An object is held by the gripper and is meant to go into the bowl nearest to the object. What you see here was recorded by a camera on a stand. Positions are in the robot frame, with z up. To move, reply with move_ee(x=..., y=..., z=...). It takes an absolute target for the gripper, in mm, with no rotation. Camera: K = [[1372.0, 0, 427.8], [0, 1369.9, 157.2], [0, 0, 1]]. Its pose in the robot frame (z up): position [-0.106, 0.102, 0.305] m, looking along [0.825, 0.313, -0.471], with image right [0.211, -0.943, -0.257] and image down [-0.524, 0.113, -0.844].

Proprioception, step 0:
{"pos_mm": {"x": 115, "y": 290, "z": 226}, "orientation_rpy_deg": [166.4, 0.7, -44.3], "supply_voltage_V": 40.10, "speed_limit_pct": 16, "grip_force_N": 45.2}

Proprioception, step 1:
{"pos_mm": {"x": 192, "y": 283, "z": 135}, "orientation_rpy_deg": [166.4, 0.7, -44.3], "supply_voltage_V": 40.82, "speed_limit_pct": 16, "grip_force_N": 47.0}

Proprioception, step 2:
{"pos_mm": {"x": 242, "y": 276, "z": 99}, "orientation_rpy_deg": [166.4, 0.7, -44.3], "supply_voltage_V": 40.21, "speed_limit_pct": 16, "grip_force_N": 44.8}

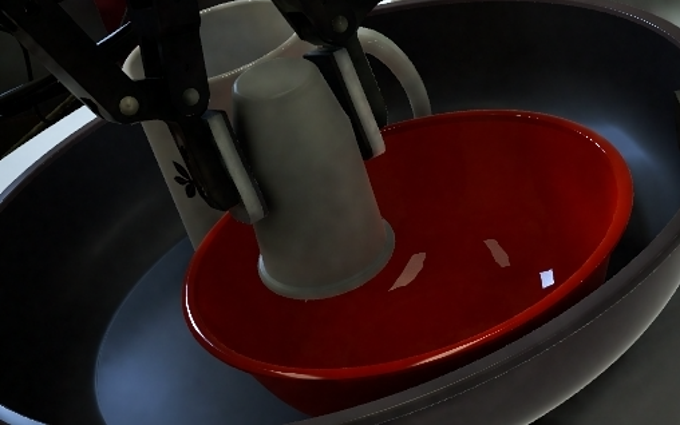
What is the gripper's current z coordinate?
99 mm
